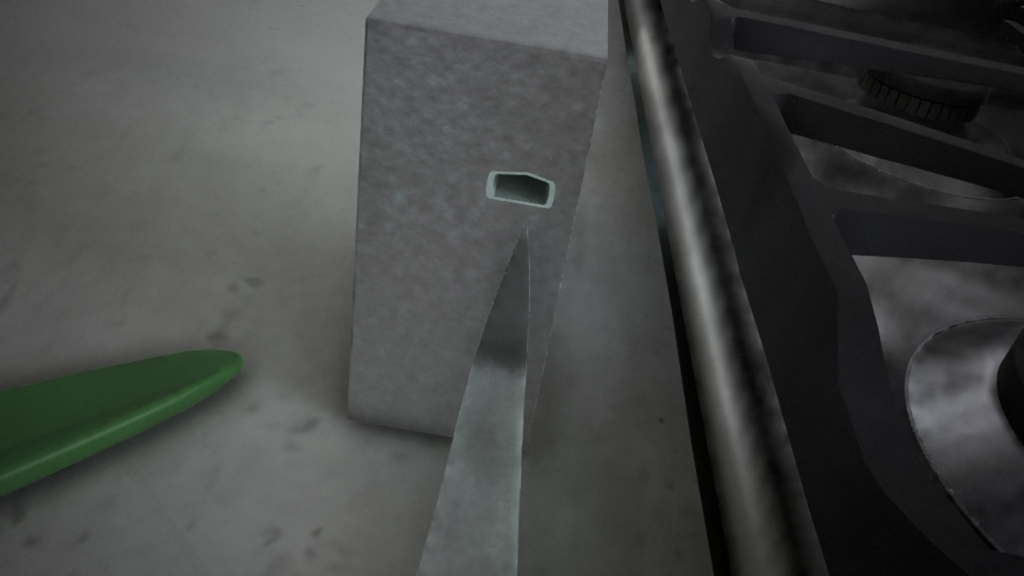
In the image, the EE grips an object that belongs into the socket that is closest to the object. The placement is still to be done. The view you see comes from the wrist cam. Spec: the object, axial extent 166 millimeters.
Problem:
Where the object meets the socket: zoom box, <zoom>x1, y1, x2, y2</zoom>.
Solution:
<zoom>380, 40, 760, 420</zoom>
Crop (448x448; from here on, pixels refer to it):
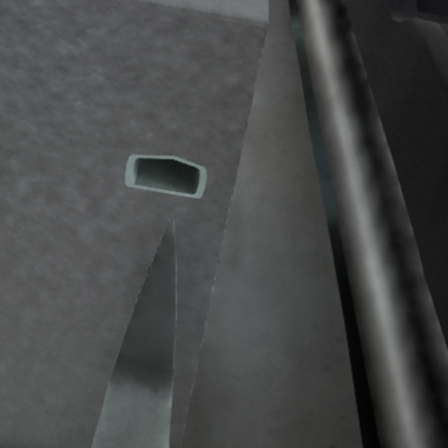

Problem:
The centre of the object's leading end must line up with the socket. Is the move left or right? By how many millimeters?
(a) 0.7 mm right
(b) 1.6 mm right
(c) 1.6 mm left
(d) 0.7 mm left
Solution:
c

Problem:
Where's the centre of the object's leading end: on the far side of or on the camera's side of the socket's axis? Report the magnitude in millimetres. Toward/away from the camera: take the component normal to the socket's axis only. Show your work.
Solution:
Leading end at (171, 215), socket at (166, 174)
Gap along the axis ≈ 21.5 mm
Pushed straight in, it lands at (185, 135)
Its miss has a component of 40.9 px towards the camera
Scale that way ≈ 6.87 px/mm
Offset = 40.9 / 6.87 = 6.0 mm
=> 6.0 mm to the camera's side

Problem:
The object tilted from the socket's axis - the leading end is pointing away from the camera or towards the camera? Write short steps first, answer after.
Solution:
Leading end at (171, 215)
30 mm back along its center line: (144, 387)
If it were straight, that would be at (145, 380)
The difference has a component of 7.8 px away from the camera
At about 8.79 px/mm, that's 7.8 / 8.79 = 0.9 mm
Its rear end leans asin(0.9 / 30) = 2° that way, so its leading end points towards the camera
=> towards
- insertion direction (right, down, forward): [0.09, -0.55, 0.83]
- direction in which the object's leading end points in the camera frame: [0.09, -0.57, 0.82]
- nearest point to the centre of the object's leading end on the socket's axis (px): (150, 257)
